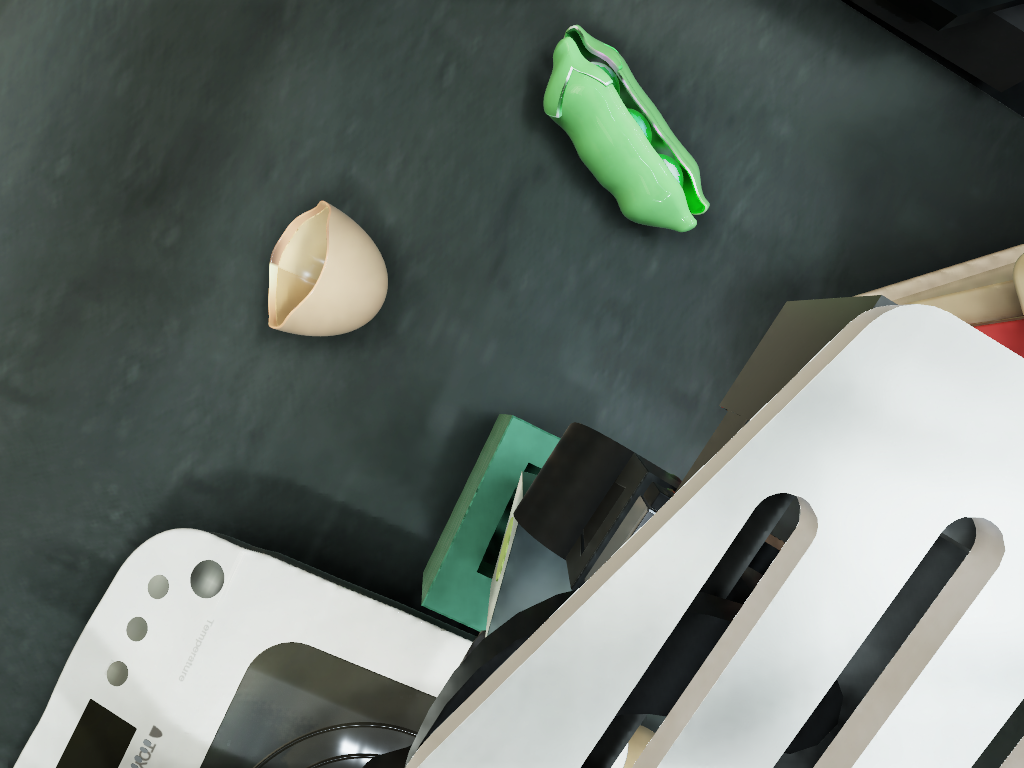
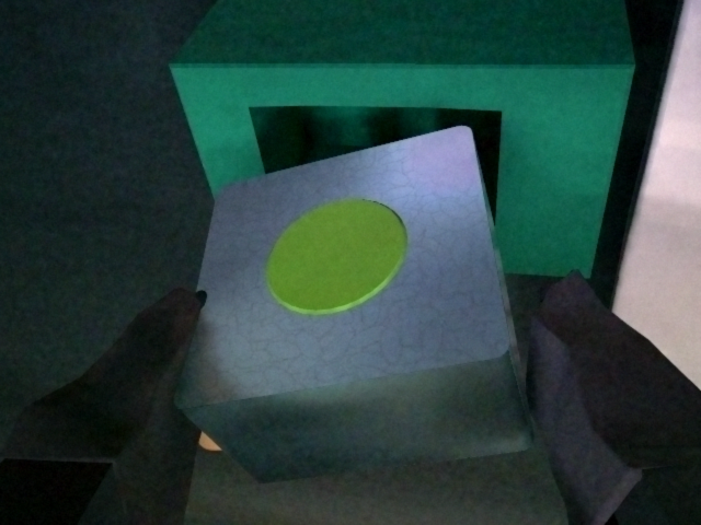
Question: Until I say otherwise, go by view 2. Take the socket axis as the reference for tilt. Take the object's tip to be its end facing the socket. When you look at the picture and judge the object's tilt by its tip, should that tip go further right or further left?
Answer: The tip should go further right.
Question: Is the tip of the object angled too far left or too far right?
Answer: Too far left
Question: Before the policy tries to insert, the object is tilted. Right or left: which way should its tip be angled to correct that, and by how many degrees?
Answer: Right, 11 degrees
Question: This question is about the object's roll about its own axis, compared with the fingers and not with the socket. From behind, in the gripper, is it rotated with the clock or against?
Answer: against
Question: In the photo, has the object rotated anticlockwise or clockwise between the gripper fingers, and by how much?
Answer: It has rotated 16° anticlockwise between the fingers.
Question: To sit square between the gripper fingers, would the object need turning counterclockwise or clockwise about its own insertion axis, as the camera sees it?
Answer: Clockwise
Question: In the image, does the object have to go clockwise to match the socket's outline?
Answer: Yes.
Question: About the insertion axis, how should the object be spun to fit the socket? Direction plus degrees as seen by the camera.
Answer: CW 11°
